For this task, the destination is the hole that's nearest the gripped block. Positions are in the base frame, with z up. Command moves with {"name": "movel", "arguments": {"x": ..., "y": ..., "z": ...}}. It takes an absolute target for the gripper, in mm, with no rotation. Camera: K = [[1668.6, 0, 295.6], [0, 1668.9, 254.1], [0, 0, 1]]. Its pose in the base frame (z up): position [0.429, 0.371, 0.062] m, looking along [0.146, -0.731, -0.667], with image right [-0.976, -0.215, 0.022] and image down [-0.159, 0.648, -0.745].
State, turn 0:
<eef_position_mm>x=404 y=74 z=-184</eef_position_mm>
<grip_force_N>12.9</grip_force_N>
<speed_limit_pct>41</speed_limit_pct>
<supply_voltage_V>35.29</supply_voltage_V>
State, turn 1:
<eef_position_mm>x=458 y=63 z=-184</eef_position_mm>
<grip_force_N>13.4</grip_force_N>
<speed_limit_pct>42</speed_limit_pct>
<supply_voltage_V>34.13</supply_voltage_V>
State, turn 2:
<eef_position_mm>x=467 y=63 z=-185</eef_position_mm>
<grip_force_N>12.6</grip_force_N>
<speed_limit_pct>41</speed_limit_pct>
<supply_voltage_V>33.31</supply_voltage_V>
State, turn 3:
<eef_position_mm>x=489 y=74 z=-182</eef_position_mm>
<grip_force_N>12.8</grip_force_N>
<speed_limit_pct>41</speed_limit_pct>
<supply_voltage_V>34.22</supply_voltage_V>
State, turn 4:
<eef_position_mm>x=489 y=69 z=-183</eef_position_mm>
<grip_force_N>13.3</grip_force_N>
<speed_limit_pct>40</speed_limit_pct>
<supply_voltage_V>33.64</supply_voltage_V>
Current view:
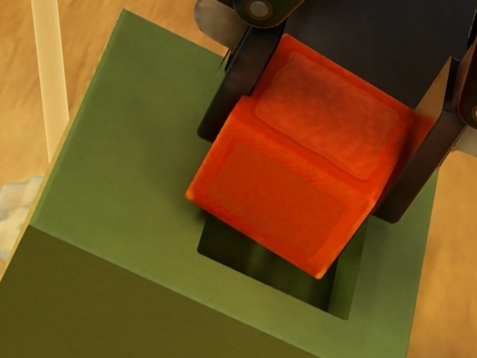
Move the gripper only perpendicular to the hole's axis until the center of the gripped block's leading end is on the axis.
{"name": "movel", "arguments": {"x": 484, "y": 74, "z": -185}}
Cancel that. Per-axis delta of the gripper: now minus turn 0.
x=85 y=-5 z=1
